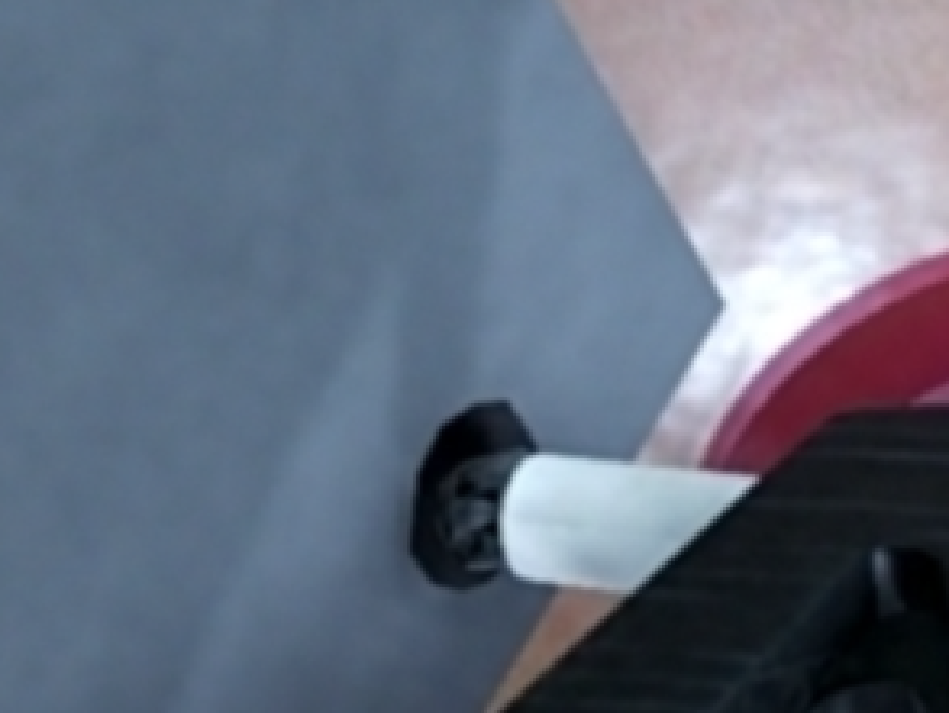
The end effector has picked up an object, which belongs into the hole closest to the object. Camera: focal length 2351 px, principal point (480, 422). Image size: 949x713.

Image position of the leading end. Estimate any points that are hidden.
(440, 502)
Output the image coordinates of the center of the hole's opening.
(477, 501)
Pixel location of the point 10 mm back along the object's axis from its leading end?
(607, 521)
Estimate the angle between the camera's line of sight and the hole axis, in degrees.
51
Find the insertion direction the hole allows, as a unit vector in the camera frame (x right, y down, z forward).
[-0.76, -0.17, 0.63]
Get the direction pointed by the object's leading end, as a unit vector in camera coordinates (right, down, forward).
[-0.88, -0.09, 0.47]
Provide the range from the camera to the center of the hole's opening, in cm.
13.2 cm
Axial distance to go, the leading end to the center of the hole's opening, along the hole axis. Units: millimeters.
1.5 mm
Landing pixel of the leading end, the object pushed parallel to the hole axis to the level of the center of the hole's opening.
(418, 496)
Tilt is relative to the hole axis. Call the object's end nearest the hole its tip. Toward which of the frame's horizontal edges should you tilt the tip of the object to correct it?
Toward the top edge
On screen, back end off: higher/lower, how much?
Higher, 7°
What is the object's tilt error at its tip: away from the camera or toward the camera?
The tip is off by 10° toward the camera.
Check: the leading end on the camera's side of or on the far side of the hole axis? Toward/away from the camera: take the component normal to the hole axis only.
camera's side
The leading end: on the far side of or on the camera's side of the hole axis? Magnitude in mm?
5.1 mm to the camera's side
